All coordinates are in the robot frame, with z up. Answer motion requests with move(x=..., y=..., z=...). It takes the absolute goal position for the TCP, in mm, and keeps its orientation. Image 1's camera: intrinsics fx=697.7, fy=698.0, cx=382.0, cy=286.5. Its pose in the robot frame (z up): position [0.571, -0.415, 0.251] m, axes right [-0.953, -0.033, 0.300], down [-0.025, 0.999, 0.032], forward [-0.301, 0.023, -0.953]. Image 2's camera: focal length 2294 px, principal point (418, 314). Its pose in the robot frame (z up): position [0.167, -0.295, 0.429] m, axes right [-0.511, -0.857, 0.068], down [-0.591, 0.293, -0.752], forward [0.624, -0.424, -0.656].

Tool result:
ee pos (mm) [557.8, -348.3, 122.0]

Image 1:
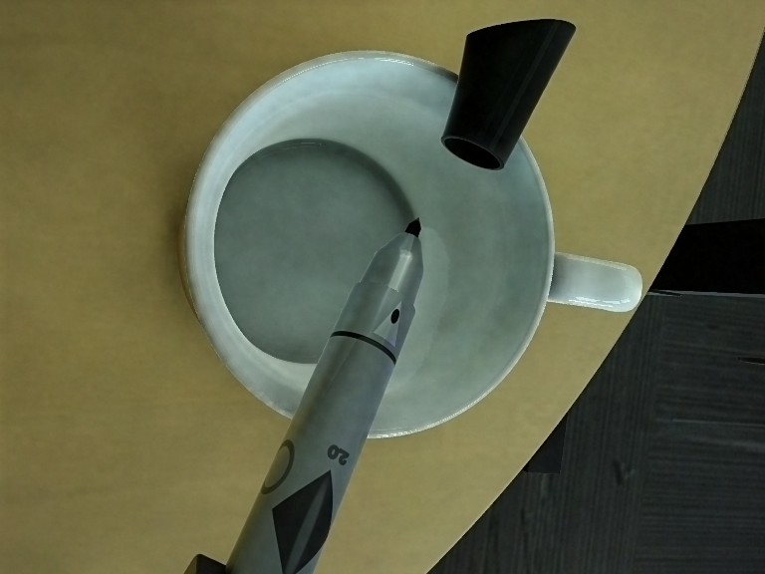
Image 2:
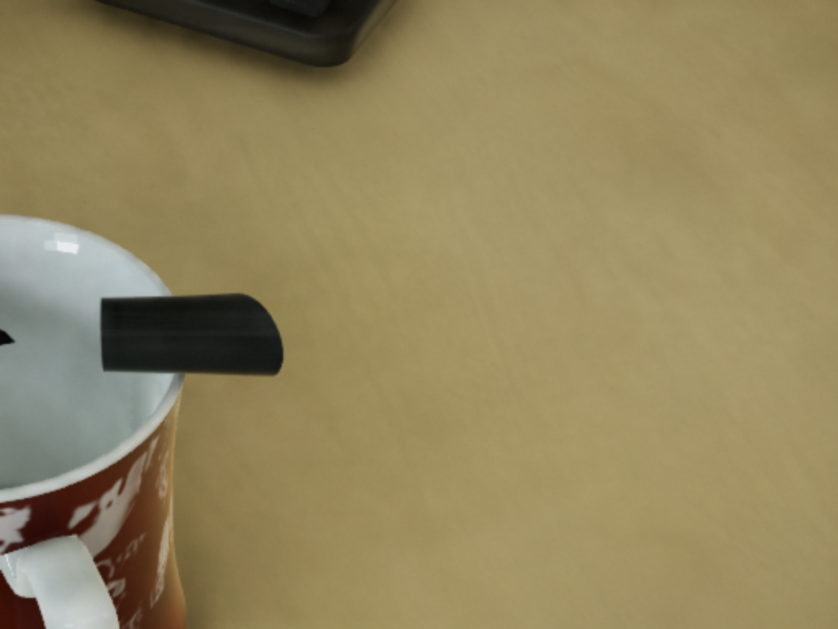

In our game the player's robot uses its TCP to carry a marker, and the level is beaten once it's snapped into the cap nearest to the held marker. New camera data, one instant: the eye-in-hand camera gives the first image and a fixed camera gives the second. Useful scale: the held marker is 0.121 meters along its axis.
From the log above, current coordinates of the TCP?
[557.8, -348.3, 122.0]

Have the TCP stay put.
move(x=557.8, y=-348.3, z=122.0)
